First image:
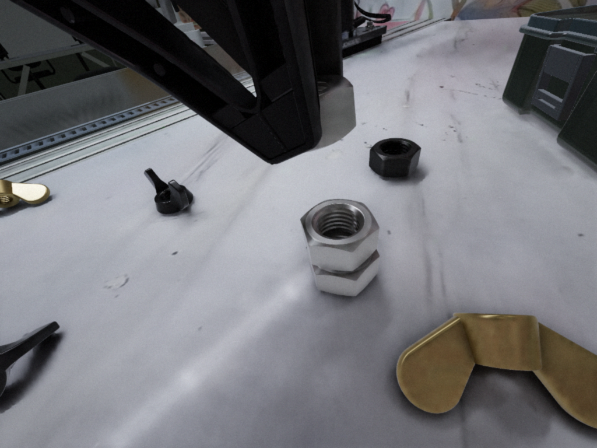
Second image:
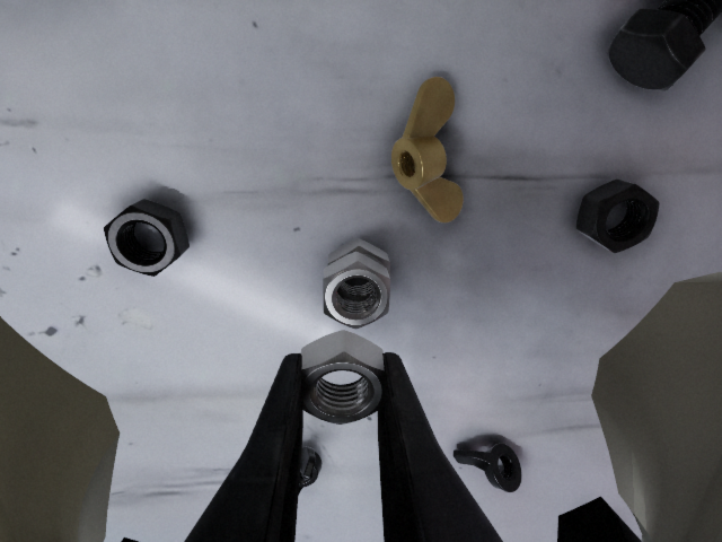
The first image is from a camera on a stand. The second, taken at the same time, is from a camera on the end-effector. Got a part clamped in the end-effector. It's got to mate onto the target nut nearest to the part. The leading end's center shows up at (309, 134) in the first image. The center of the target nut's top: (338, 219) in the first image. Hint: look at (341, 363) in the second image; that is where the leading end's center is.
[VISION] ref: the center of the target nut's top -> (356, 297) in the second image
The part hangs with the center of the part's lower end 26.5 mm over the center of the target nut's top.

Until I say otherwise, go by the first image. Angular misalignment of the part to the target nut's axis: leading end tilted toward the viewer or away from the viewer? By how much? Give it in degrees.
toward, 2 degrees

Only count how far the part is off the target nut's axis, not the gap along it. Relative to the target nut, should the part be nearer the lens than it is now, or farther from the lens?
Nearer

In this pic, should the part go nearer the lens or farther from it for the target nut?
Nearer

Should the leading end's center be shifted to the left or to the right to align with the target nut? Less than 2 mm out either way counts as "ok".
right

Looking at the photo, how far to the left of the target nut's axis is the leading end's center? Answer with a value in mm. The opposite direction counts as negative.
6.6

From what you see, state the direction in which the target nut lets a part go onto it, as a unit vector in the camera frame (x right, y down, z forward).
[0.14, 0.72, 0.68]

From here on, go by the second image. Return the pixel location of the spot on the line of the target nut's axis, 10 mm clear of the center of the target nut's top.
(357, 311)

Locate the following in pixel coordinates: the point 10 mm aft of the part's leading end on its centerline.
(341, 388)

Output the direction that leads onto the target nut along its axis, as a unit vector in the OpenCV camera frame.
[-0.06, -0.38, 0.92]

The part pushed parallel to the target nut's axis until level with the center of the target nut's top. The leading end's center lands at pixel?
(340, 319)

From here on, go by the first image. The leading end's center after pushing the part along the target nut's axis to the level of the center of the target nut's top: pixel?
(317, 206)
